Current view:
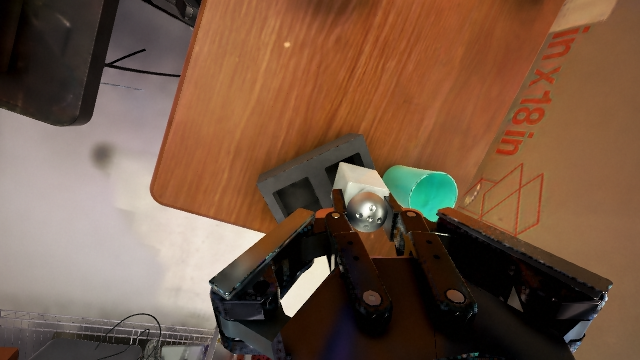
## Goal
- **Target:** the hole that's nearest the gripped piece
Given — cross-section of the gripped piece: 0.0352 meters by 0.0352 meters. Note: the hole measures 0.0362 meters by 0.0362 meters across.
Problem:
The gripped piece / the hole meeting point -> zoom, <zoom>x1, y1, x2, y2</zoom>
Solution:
<zoom>310, 100, 460, 250</zoom>
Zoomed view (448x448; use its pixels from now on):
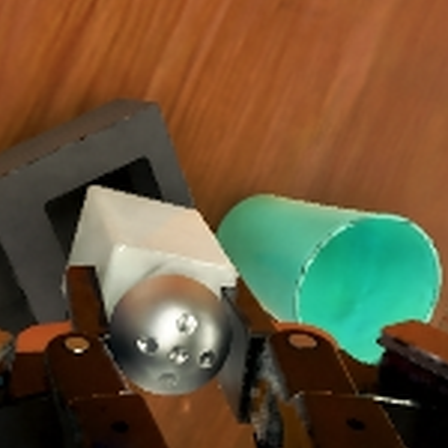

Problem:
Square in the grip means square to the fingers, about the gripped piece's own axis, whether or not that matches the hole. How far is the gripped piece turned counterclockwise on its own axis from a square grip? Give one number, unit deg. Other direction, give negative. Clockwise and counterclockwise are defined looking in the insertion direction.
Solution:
-15

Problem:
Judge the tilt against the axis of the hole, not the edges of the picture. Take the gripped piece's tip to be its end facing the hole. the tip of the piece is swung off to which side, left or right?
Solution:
right

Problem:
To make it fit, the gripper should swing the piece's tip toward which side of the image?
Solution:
Left

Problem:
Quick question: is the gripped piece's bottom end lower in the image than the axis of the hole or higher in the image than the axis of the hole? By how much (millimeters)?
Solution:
Lower, 5.3 mm

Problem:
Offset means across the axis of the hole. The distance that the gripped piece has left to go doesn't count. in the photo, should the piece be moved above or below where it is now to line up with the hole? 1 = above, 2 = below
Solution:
1
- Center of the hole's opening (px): [115, 230]
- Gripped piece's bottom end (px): [129, 251]
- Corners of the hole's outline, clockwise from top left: [42, 203], [146, 154], [184, 255], [85, 303]
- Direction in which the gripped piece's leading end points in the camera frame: [0.02, -0.24, 0.97]
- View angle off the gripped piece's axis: 17 degrees
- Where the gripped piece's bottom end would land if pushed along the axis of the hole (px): [122, 246]
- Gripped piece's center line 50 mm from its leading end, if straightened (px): [197, 304]
